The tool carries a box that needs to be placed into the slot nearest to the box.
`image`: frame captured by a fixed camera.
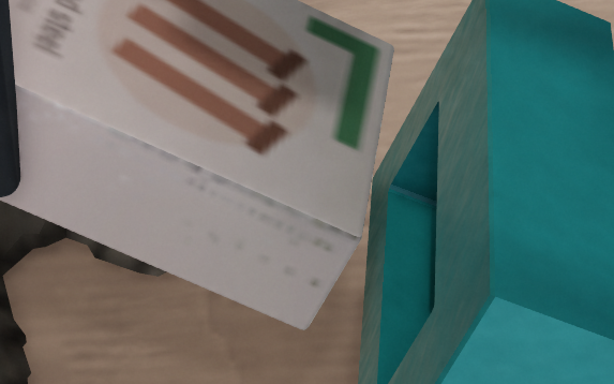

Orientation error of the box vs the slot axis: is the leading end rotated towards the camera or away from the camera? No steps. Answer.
towards

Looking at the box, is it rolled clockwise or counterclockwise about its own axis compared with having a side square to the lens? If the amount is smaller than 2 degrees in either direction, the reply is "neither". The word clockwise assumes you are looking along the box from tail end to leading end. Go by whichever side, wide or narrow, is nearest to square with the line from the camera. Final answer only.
clockwise

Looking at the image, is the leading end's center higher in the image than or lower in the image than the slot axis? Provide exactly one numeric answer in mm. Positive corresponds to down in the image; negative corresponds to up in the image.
-7.6

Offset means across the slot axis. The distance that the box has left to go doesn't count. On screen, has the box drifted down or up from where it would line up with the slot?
Up

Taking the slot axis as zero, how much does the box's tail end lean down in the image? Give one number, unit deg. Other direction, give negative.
-3

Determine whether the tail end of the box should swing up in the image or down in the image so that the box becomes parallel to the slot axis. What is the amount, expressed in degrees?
down, 3 degrees

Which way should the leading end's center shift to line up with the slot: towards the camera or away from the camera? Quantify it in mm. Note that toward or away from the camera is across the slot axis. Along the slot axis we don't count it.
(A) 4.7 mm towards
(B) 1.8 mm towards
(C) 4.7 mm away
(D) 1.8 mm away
C

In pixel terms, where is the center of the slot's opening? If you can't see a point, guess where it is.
(409, 242)

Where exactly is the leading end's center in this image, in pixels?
(354, 180)

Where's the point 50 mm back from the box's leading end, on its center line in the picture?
(115, 77)

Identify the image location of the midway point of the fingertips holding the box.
(26, 94)

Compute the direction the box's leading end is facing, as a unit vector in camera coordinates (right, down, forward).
[0.88, 0.41, 0.22]

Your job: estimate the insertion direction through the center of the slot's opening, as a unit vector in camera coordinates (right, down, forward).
[0.89, 0.37, 0.27]

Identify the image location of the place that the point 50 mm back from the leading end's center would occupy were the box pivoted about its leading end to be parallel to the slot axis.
(111, 89)

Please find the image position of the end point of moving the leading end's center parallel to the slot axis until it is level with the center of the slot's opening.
(428, 208)

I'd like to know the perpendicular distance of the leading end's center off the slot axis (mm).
9.0 mm
